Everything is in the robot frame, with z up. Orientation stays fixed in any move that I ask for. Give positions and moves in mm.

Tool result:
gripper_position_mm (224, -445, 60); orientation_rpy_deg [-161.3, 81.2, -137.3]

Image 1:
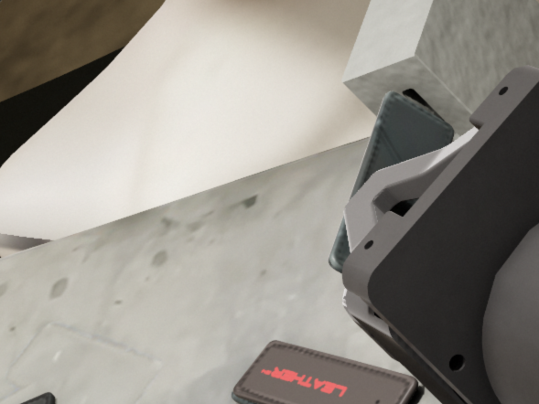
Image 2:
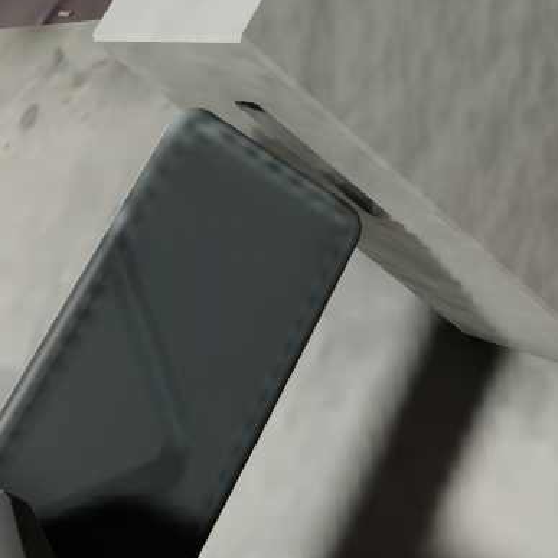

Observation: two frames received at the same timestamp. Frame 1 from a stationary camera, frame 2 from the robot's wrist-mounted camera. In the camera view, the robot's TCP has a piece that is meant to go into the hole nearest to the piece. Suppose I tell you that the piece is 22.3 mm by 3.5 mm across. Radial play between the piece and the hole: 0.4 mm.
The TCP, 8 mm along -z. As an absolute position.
(224, -445, 52)
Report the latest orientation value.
[-161.3, 81.2, -137.3]
